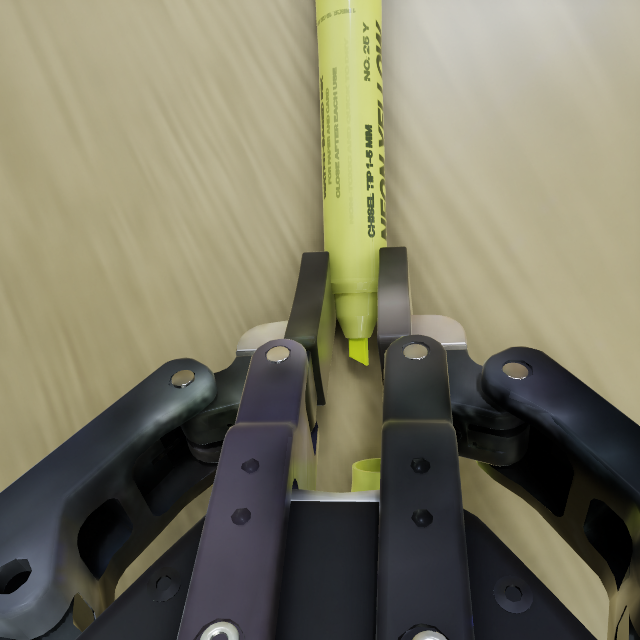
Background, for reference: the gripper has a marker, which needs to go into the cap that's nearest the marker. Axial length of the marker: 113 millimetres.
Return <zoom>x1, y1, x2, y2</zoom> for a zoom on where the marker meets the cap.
<zoom>250, 240, 570, 560</zoom>
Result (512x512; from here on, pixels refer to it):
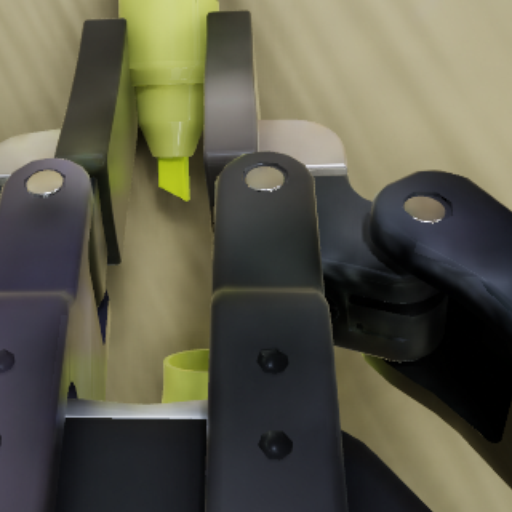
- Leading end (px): x=179, y=200
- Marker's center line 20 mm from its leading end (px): x=176, y=82
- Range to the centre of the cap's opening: 16.2 cm
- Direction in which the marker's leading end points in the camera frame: [0.03, 1.00, 0.02]
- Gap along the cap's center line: 26.7 mm
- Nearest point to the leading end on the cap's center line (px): x=199, y=200
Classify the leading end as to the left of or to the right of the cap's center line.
Left
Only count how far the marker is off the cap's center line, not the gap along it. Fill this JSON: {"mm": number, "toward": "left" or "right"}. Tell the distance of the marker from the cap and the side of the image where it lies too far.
{"mm": 3.3, "toward": "left"}
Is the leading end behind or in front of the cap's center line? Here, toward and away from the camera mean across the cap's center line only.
Behind
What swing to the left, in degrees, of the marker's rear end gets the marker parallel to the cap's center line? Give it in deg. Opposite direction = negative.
1
